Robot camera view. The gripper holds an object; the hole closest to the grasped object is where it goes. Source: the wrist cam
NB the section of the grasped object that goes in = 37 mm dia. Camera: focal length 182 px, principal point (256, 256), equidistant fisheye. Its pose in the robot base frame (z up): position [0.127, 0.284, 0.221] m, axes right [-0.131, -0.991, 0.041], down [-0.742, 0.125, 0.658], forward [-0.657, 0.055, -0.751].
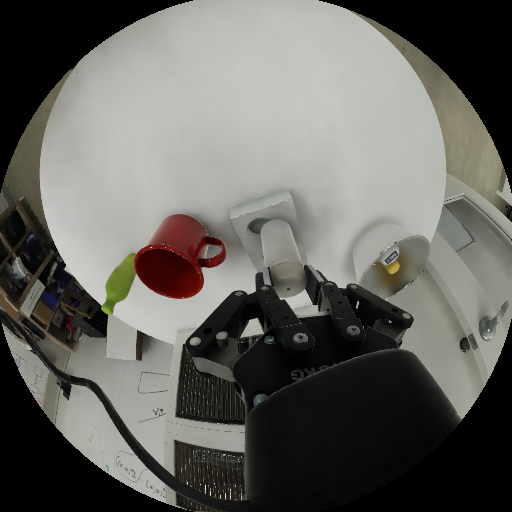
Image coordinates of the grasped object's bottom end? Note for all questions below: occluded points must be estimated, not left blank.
(275, 230)

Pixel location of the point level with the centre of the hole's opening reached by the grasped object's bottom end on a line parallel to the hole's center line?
(275, 230)

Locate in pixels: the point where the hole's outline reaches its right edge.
(276, 228)

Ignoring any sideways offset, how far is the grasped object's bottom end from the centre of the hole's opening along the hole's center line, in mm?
1.7 mm

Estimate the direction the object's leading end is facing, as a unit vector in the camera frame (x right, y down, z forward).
[-0.06, -0.71, 0.70]

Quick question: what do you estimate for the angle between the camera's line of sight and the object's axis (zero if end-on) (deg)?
38

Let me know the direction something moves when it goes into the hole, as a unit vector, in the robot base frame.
[0.00, 0.00, -1.00]

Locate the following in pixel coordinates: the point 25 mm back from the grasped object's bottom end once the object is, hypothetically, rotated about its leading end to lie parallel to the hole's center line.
(278, 243)

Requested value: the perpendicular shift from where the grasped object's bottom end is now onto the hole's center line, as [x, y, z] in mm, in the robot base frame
[1.4, 17.0, 0.0]

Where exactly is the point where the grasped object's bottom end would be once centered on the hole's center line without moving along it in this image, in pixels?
(261, 231)

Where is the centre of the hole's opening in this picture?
(261, 230)

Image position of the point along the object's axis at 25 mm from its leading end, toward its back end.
(278, 244)

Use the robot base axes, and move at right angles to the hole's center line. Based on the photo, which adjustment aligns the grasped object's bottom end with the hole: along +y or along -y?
+y

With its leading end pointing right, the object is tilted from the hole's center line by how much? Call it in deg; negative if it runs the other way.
0

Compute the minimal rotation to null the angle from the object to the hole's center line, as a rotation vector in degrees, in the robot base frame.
[-1, 4, 0]
